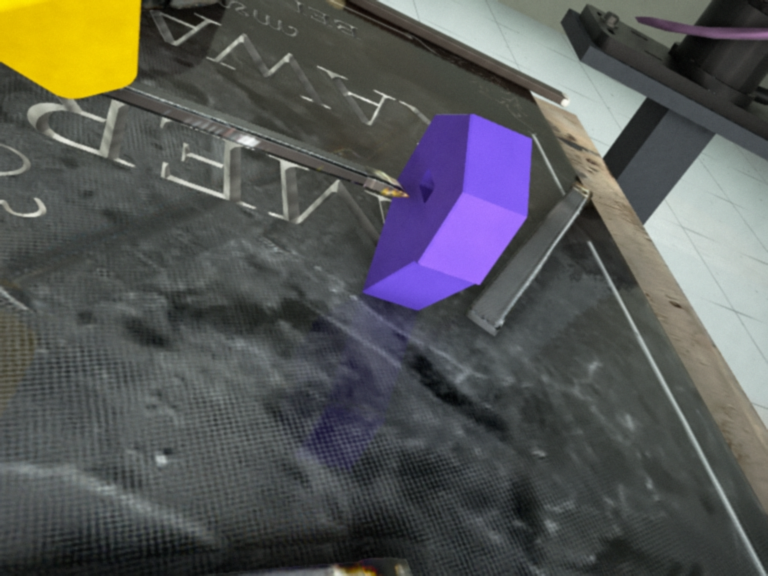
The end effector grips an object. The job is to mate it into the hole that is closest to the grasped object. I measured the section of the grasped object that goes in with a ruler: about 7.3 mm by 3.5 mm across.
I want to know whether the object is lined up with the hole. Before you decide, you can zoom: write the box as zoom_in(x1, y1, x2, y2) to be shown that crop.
zoom_in(310, 80, 510, 280)
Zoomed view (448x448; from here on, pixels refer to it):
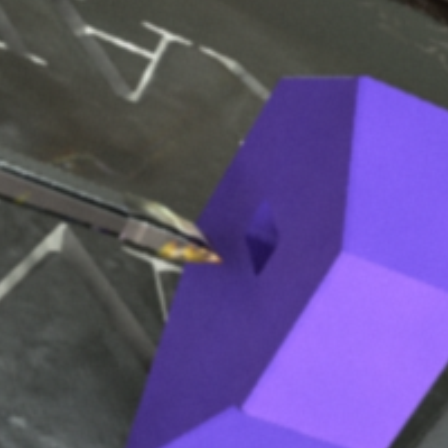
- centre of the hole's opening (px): (261, 236)
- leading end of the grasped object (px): (214, 249)
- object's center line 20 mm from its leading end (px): (39, 186)
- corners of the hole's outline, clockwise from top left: (266, 195), (280, 240), (256, 278), (243, 233)
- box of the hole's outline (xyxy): [243, 195, 280, 278]
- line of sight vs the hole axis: 68 degrees
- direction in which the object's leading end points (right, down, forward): [0.88, 0.27, 0.38]
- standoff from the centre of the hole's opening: 5 mm
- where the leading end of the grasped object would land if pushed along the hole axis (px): (253, 264)
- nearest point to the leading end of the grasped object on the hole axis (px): (223, 221)

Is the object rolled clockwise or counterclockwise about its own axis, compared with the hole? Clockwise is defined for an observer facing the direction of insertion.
counterclockwise

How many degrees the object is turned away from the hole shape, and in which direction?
10° counterclockwise

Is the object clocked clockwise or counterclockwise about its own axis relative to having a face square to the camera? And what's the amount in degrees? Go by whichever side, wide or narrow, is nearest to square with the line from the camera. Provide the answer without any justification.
clockwise, 17 degrees

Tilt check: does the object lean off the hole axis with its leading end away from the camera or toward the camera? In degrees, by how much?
away, 1 degree
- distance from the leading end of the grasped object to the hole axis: 3 mm
